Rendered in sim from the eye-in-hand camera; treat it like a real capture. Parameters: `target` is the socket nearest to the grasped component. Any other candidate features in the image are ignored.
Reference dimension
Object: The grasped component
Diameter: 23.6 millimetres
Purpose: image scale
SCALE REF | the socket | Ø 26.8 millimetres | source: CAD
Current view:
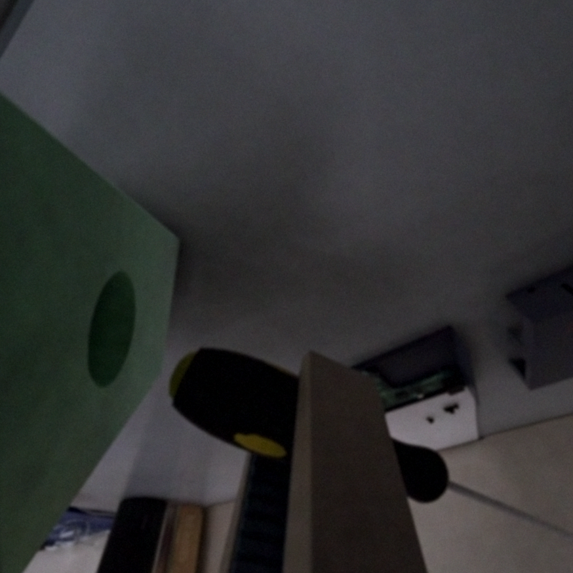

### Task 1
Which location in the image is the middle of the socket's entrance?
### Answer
(116, 330)
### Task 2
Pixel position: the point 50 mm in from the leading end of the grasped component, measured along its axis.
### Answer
(343, 441)
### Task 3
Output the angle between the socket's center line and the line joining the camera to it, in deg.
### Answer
73°
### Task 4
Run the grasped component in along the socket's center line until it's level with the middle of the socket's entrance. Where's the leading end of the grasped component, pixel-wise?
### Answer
(111, 360)
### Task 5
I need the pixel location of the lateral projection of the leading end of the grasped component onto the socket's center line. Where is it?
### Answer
(179, 341)
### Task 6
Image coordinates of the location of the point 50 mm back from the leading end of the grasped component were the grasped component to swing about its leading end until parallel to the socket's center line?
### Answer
(351, 397)
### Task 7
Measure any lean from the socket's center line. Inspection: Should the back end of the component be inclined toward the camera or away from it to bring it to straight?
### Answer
The back end should be inclined 3° away from the camera.
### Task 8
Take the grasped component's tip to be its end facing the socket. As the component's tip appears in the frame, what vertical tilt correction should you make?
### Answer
Tip tilted down
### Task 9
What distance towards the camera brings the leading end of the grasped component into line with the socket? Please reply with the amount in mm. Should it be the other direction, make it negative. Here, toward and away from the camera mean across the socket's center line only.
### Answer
+0.9
